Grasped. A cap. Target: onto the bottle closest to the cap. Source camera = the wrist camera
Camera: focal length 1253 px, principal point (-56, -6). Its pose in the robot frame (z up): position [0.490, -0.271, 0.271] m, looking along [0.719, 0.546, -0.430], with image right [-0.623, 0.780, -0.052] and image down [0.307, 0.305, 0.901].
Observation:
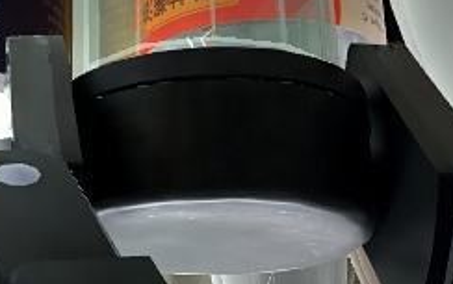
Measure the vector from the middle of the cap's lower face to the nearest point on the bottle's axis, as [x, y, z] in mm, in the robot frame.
[0.2, 0.0, 0.0]
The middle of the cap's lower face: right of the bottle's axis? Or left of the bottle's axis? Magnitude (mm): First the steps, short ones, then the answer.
Leading end at (206, 104), bottle at (205, 89)
Gap along the axis ≈ 2.1 mm
Pushed straight on, it lands at (205, 88)
Its miss has a component of 0.7 px right
Scale that way ≈ 7.8 px/mm
Offset = 0.7 / 7.8 = 0.1 mm
=> Right, 0.1 mm
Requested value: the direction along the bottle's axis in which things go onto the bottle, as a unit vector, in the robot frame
[0.00, 0.00, -1.00]
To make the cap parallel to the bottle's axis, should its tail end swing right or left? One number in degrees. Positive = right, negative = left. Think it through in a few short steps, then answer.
Leading end at (206, 104)
10 mm back along its center line: (210, 178)
If it were straight, that would be at (209, 178)
The difference has a component of 1.2 px right
At about 8.06 px/mm, that's 1.2 / 8.06 = 0.1 mm
Its tail end leans asin(0.1 / 10) = 1° that way, so its leading end points left
=> -1
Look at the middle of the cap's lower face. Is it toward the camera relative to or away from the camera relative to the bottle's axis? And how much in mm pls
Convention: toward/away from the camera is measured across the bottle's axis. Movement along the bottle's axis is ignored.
Toward, 0.1 mm
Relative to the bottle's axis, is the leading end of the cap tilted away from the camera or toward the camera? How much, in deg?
0°
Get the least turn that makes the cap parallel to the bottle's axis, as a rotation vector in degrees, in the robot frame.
[0, 1, 0]
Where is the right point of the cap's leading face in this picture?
(366, 98)
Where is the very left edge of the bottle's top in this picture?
(72, 92)
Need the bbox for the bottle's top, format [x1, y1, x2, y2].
[73, 36, 341, 133]
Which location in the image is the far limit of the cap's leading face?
(208, 154)
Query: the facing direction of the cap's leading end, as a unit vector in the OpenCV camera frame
[0.04, -0.90, 0.44]
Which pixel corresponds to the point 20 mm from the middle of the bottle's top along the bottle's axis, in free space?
(211, 239)
